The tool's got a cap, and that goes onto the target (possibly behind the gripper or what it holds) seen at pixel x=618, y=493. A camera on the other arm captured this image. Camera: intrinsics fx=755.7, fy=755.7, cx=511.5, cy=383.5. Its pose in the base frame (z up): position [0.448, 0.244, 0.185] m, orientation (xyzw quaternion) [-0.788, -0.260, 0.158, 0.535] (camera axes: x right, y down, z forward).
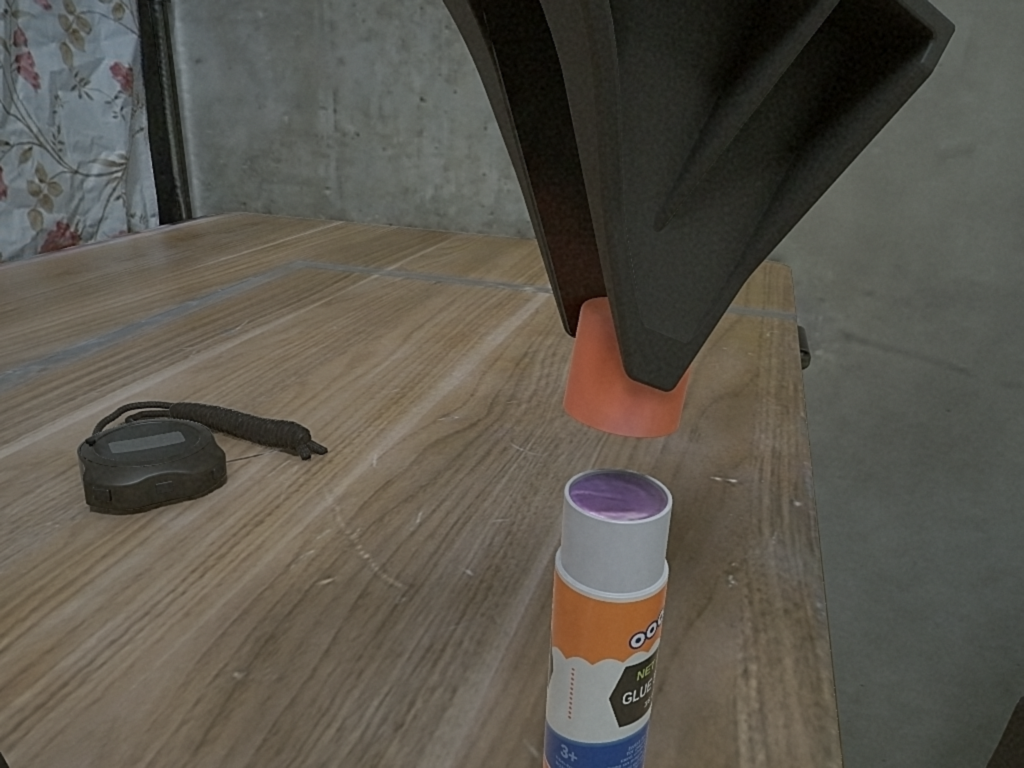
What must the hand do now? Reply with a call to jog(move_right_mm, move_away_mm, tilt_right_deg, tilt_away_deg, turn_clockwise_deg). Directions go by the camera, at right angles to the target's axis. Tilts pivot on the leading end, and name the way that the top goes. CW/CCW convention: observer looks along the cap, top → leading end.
jog(1.1, -9.9, -6, -3, 0)
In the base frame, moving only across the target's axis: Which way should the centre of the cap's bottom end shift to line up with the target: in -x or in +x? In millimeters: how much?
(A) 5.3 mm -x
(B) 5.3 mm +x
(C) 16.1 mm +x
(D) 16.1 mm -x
B
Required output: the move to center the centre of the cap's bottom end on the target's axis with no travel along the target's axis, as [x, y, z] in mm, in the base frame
[5.3, -8.4, 0.0]
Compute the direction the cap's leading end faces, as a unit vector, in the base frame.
[-0.06, -0.09, -0.99]
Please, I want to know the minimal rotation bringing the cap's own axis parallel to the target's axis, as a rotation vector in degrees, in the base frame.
[5, -4, 0]
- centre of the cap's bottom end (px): (620, 413)
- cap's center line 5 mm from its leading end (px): (624, 393)
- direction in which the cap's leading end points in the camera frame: [-0.13, 0.93, 0.34]
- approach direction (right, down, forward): [-0.03, 0.93, 0.38]
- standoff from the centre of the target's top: 15.5 mm
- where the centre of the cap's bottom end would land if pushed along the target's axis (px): (615, 472)
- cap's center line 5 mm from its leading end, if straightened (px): (622, 393)
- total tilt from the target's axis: 6.4°
